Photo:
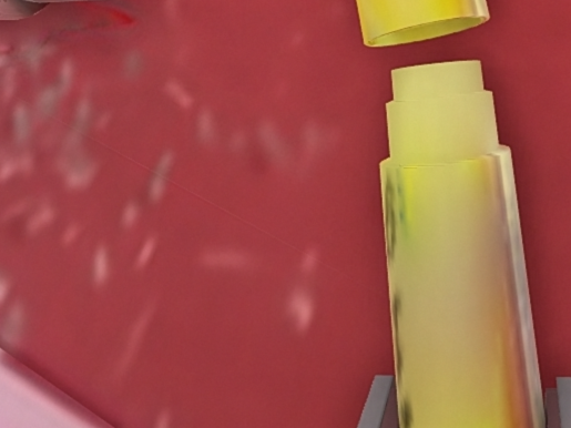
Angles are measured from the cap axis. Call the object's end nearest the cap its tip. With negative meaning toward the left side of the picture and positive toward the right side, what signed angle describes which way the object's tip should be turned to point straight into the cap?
-5.9°

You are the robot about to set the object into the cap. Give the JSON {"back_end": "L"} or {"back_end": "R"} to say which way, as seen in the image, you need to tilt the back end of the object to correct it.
{"back_end": "R"}
